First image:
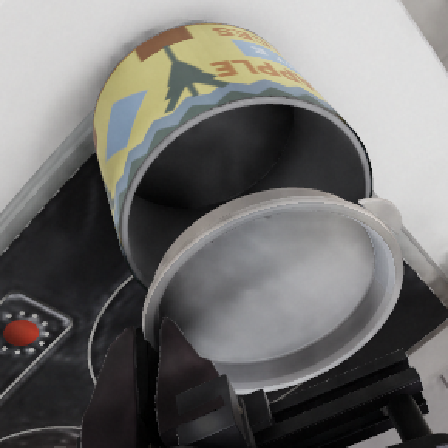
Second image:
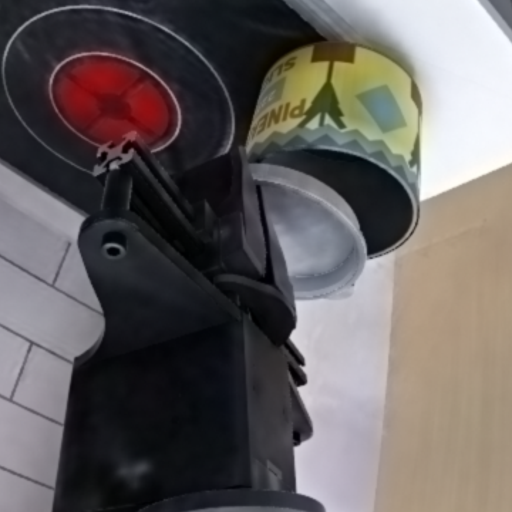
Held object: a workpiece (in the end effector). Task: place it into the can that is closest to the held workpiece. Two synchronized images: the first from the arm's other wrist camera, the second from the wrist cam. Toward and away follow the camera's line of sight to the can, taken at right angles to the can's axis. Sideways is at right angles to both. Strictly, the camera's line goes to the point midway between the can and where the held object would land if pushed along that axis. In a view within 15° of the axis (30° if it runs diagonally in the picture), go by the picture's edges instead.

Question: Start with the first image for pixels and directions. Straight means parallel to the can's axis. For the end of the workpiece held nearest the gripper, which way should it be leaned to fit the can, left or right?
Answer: right
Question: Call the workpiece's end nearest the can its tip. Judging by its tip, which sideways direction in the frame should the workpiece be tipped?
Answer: Left
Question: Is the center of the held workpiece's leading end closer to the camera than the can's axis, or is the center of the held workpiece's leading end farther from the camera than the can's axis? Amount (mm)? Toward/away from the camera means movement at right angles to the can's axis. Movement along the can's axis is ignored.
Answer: 16.0 mm farther
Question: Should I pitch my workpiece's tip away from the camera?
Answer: Yes.
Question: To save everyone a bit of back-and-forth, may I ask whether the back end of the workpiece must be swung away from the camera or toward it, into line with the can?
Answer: Toward
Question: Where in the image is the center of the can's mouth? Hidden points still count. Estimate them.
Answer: (252, 217)
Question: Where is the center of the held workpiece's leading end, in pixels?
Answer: (267, 283)
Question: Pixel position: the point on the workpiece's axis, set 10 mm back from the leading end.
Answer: (279, 312)
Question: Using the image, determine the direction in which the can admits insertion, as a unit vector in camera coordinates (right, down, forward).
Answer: [-0.27, -0.70, 0.66]
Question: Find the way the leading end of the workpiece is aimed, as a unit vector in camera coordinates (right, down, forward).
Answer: [-0.23, -0.74, 0.63]
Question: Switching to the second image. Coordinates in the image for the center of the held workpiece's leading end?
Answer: (275, 223)
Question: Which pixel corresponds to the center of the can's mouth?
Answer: (325, 209)
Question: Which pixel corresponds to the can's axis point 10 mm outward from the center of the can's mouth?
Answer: (321, 233)
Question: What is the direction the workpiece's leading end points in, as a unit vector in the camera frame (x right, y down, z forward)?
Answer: [0.27, -0.77, 0.58]
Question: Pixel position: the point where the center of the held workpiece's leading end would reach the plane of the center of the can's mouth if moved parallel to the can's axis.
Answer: (278, 210)
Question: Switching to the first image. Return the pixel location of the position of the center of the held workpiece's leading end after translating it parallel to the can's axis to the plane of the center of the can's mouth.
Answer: (260, 268)
